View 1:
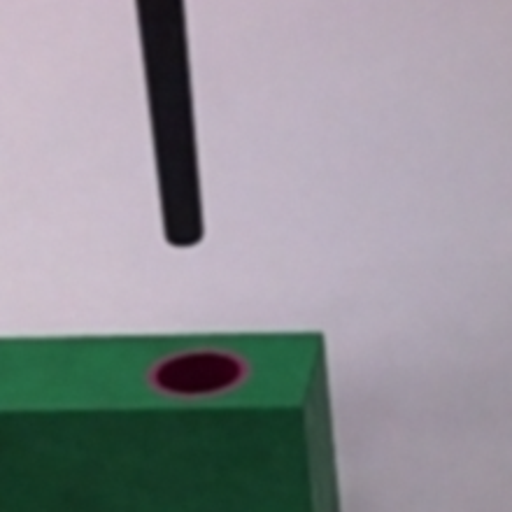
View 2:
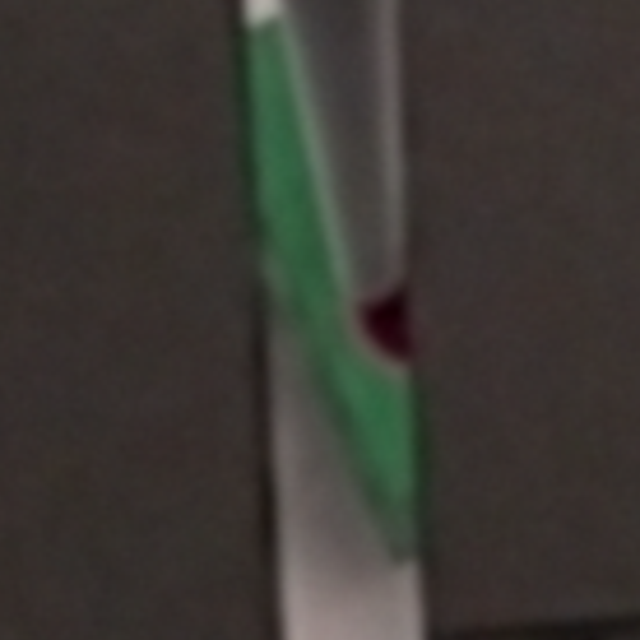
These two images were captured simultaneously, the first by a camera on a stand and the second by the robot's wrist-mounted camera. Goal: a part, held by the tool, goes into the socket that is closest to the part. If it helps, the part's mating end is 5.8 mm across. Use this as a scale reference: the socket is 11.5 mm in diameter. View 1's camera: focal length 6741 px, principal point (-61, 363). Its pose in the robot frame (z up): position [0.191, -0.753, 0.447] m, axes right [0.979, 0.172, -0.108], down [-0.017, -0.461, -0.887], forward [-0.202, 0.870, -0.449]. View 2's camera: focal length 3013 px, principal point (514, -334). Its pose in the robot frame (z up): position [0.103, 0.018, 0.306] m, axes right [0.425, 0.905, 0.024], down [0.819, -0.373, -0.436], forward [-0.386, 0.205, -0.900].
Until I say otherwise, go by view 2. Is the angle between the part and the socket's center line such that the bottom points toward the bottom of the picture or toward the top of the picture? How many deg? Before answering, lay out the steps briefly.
Bottom at (369, 271)
50 mm back along its center line: (349, 89)
If it were straight, that would be at (355, 86)
The difference has a component of 3.6 px toward the bottom of the picture
At about 13.9 px/mm, that's 3.6 / 13.9 = 0.3 mm
Its back end leans asin(0.3 / 50) = 0° that way
Final answer: 0°

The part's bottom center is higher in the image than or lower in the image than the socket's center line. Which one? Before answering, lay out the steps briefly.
Bottom at (369, 271), socket at (422, 300)
Gap along the axis ≈ 22.4 mm
Pushed straight in, it lands at (374, 334)
Its miss has a component of 34.5 px toward the bottom of the picture
Scale that way ≈ 10.92 px/mm
Offset = 34.5 / 10.92 = 3.2 mm
Final answer: lower

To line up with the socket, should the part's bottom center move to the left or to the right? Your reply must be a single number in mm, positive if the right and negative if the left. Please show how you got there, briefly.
Bottom at (369, 271), socket at (422, 300)
Gap along the axis ≈ 22.4 mm
Pushed straight in, it lands at (374, 334)
Its miss has a component of 47.3 px to the left
Scale that way ≈ 10.99 px/mm
Offset = 47.3 / 10.99 = 4.3 mm
Final answer: 4.3

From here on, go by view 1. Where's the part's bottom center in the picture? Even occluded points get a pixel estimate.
(185, 241)

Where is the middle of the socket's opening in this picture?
(198, 373)

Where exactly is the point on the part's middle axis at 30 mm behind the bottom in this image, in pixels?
(163, 37)

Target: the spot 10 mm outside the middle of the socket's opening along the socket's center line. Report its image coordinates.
(191, 307)

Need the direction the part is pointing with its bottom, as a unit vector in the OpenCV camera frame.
[0.11, 0.88, 0.46]

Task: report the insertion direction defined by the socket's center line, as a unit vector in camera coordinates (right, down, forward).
[0.11, 0.89, 0.45]

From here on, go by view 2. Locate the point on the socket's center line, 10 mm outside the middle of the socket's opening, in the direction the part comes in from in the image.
(421, 272)

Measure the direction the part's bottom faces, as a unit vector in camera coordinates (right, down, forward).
[-0.02, 0.43, 0.90]

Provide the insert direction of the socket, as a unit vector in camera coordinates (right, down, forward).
[-0.02, 0.44, 0.90]

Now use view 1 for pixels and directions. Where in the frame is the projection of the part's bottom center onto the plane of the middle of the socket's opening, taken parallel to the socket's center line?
(200, 391)
